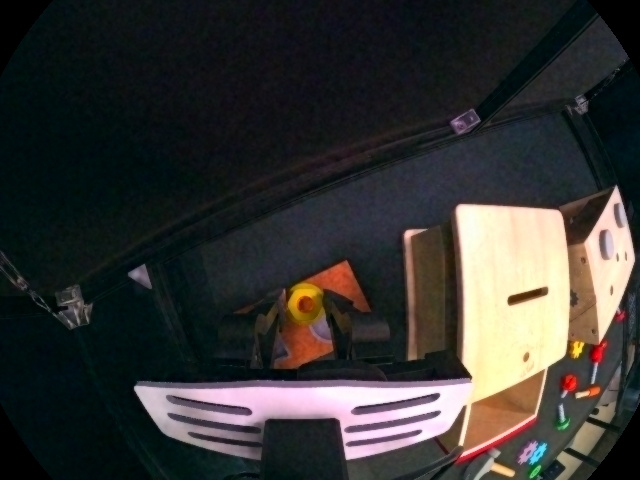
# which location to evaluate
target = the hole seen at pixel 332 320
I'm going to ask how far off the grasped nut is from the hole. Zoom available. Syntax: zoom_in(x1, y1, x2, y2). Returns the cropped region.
zoom_in(220, 170, 400, 350)
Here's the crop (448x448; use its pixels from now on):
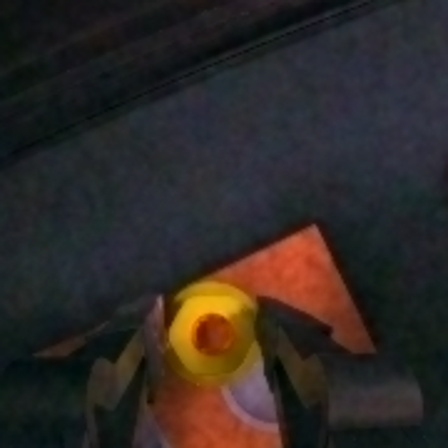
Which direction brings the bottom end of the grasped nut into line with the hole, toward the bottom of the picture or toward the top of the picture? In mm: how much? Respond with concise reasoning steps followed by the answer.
Leading end at (211, 334), hole at (279, 374)
Gap along the axis ≈ 24.9 mm
Pushed straight in, it lands at (211, 327)
Its miss has a component of 48.3 px toward the top of the picture
Scale that way ≈ 2.64 px/mm
Offset = 48.3 / 2.64 = 18.3 mm
Answer: Down, 18.3 mm
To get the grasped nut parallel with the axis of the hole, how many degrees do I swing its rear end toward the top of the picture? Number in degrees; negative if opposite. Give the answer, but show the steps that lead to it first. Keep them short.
Leading end at (211, 334)
10 mm back along its center line: (211, 334)
If it were straight, that would be at (211, 337)
The difference has a component of 3.1 px toward the top of the picture
At about 3.14 px/mm, that's 3.1 / 3.14 = 1.0 mm
Its rear end leans asin(1.0 / 10) = 6° that way, so its leading end points toward the bottom of the picture
Answer: -6
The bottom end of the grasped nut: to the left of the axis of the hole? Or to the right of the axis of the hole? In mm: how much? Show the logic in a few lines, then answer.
Leading end at (211, 334), hole at (279, 374)
Gap along the axis ≈ 24.9 mm
Pushed straight in, it lands at (211, 327)
Its miss has a component of 68.1 px left
Scale that way ≈ 2.69 px/mm
Offset = 68.1 / 2.69 = 25.3 mm
Answer: Left, 25.3 mm
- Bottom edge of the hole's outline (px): (279, 423)
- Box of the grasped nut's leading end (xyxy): [159, 282, 264, 385]
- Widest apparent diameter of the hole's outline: 102 px
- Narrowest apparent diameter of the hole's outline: 98 px
